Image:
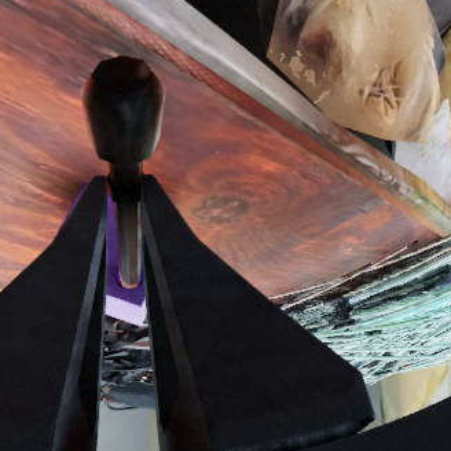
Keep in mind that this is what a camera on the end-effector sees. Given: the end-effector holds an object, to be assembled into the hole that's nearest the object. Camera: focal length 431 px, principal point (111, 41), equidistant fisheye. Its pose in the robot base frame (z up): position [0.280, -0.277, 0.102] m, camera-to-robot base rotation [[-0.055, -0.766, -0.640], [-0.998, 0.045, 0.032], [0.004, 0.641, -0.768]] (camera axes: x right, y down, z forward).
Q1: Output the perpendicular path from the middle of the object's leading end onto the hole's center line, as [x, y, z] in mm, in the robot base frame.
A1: [0.0, 0.2, -2.9]
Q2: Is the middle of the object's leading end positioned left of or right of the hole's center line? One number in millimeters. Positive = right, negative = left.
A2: 0
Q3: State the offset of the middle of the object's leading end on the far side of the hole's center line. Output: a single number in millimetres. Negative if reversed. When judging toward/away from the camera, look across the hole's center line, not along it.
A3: -3
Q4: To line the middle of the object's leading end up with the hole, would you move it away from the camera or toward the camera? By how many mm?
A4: Away, 3 mm
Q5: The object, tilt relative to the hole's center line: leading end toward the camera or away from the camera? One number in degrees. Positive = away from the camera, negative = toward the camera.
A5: -4
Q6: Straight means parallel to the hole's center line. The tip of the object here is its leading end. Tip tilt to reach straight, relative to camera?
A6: 4° away from the camera.
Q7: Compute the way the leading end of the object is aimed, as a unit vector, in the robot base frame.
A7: [-1.00, 0.01, 0.08]
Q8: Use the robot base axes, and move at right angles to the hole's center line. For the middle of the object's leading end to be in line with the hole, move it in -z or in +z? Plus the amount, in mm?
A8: -z, 3 mm
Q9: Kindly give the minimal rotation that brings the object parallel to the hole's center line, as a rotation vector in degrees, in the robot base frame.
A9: [0, -4, 0]
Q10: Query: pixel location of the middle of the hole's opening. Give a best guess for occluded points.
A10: (129, 276)
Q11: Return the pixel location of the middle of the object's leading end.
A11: (130, 280)
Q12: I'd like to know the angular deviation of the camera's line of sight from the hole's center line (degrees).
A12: 19°
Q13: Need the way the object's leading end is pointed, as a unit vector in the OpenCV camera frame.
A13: [0.05, 0.81, 0.58]
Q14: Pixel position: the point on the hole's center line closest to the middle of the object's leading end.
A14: (129, 273)
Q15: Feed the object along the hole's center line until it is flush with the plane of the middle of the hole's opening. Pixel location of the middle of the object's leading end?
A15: (130, 282)
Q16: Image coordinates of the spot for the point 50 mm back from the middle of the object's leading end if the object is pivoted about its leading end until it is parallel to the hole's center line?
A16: (126, 225)
